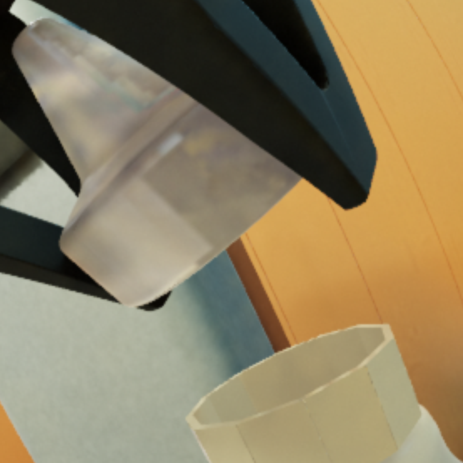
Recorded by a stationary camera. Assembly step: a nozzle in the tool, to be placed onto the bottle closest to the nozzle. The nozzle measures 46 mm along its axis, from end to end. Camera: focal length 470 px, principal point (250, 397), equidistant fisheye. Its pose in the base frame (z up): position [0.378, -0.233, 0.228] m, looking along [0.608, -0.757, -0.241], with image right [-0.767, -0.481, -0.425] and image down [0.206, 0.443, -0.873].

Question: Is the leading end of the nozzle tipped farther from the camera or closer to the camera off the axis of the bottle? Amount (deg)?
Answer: Farther, 18°

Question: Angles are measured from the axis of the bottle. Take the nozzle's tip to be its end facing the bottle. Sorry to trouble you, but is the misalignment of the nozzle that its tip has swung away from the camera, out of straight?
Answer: Yes

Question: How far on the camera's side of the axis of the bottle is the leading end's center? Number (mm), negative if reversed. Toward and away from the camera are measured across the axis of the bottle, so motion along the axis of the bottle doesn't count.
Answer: 0.9

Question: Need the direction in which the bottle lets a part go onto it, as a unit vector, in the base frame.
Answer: [0.00, 0.00, -1.00]

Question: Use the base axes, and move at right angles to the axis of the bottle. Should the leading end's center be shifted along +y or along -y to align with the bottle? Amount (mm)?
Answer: -y, 0.1 mm

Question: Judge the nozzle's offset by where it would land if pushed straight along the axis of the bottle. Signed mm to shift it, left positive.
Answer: 1.3 mm

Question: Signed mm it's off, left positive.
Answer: -1.3 mm

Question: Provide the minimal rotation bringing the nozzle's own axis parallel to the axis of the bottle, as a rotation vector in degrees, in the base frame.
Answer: [23, -3, 0]

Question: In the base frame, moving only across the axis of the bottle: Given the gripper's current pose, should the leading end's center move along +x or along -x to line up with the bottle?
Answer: +x

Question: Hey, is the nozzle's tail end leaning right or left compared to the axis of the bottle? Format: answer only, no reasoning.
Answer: Left

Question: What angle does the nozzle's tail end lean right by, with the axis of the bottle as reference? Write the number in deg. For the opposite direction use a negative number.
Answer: -15

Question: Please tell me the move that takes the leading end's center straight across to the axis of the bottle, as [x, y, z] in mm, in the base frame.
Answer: [1.6, -0.1, 0.0]

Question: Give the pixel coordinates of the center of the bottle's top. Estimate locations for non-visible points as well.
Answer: (287, 370)

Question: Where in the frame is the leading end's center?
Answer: (223, 216)

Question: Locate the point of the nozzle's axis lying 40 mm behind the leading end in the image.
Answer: (59, 43)

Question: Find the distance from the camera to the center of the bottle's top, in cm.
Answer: 8.1 cm

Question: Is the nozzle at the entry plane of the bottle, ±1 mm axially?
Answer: No

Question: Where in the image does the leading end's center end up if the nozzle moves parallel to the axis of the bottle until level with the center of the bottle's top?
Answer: (295, 368)
